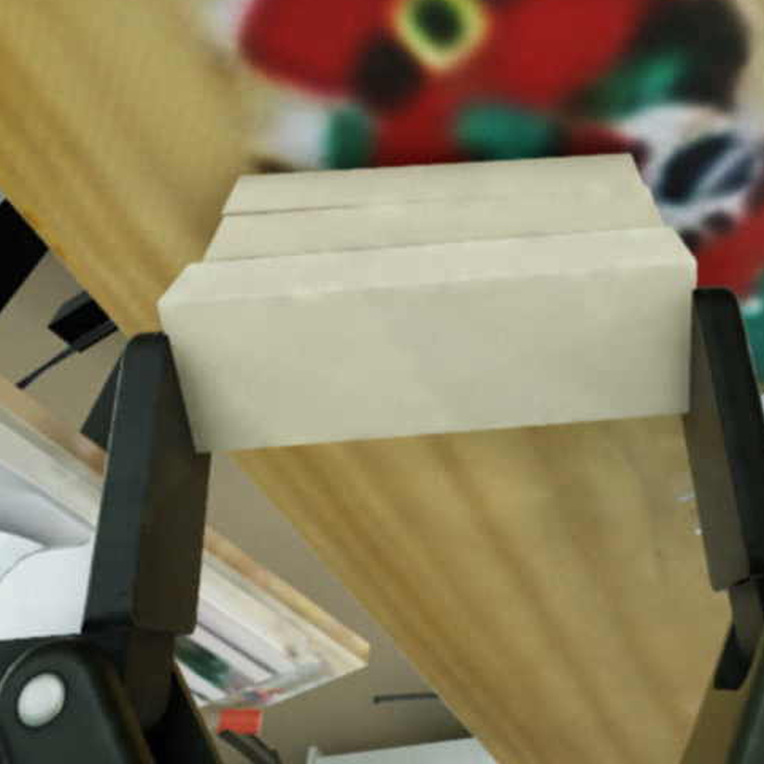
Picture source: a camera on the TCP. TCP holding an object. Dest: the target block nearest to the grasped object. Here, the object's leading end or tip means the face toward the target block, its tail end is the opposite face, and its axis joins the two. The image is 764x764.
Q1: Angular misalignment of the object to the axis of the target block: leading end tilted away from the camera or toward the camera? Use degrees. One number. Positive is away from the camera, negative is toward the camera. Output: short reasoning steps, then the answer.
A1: Leading end at [438, 316]
10 mm back along its center line: [437, 346]
If it were straight, that would be at [436, 358]
The difference has a component of 10.4 px toward the camera
At about 5.18 px/mm, that's 10.4 / 5.18 = 2.0 mm
Its tail end leans asin(2.0 / 10) = 12° that way, so its leading end points away from the camera
So: 12
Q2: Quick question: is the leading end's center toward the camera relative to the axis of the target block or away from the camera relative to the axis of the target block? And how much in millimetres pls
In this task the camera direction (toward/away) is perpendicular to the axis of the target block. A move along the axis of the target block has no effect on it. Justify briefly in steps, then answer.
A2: Leading end at [438, 316], target block at [440, 303]
Gap along the axis ≈ 6.5 mm
Pushed straight on, it lands at [440, 291]
Its miss has a component of 11.5 px toward the camera
Scale that way ≈ 4.8 px/mm
Offset = 11.5 / 4.8 = 2.4 mm
So: Toward, 2.4 mm
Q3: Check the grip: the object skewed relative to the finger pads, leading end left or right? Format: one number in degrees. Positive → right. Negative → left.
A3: 0
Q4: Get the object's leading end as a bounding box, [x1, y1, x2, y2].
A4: [188, 224, 672, 402]
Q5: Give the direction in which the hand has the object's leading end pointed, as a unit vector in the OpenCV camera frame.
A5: [-0.04, -0.32, 0.95]
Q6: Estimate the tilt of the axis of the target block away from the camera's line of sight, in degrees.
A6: 37°
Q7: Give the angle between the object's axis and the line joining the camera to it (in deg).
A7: 27°
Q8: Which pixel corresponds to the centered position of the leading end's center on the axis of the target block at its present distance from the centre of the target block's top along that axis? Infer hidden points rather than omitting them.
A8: [439, 327]
